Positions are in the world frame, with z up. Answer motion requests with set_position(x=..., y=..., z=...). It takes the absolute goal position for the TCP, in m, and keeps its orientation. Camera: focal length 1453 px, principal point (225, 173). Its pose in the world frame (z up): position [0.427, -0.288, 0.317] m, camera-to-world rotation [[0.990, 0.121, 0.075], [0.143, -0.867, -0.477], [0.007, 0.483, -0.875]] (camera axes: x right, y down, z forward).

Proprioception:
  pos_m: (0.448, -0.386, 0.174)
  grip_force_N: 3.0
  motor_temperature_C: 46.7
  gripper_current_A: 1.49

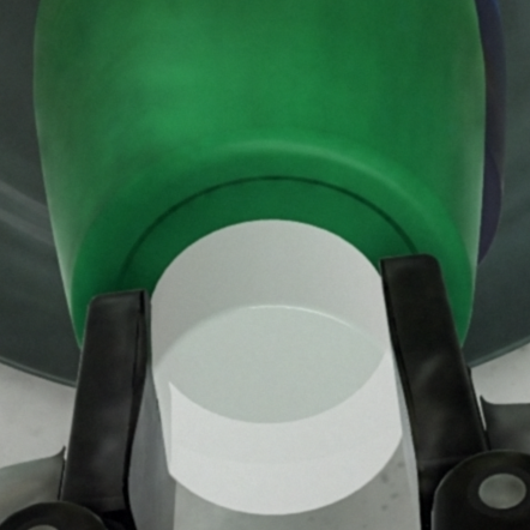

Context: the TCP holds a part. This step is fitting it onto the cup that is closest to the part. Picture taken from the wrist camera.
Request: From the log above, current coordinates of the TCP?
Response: (0.448, -0.386, 0.174)

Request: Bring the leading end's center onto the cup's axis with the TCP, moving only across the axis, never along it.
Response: set_position(x=0.449, y=-0.389, z=0.174)

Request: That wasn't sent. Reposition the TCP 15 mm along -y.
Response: set_position(x=0.448, y=-0.401, z=0.174)
